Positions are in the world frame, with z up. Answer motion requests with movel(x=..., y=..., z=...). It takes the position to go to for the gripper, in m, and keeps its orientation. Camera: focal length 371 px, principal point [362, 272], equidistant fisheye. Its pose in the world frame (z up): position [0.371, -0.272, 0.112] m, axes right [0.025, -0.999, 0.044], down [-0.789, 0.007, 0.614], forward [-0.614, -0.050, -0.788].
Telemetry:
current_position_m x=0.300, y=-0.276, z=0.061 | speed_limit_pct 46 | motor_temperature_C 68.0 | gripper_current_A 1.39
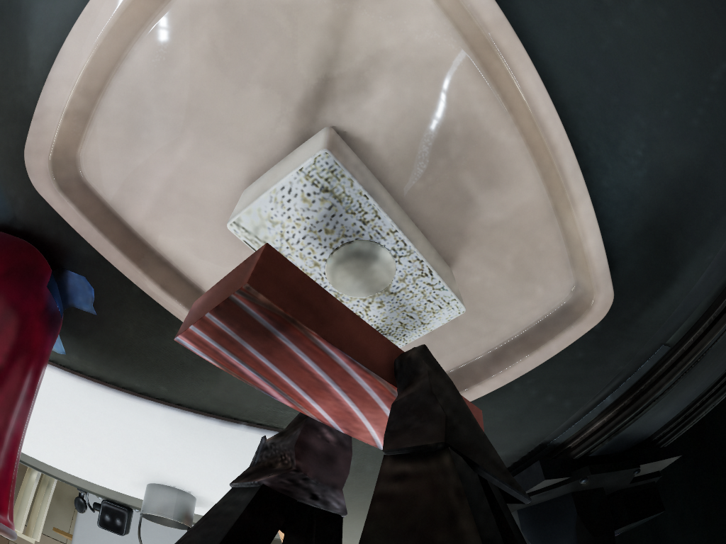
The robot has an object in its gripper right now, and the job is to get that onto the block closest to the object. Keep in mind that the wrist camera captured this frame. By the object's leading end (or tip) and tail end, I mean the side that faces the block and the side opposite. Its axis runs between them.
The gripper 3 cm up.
movel(x=0.300, y=-0.276, z=0.091)

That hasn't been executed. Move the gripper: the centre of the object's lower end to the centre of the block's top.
movel(x=0.302, y=-0.276, z=0.029)

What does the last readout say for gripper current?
1.39 A
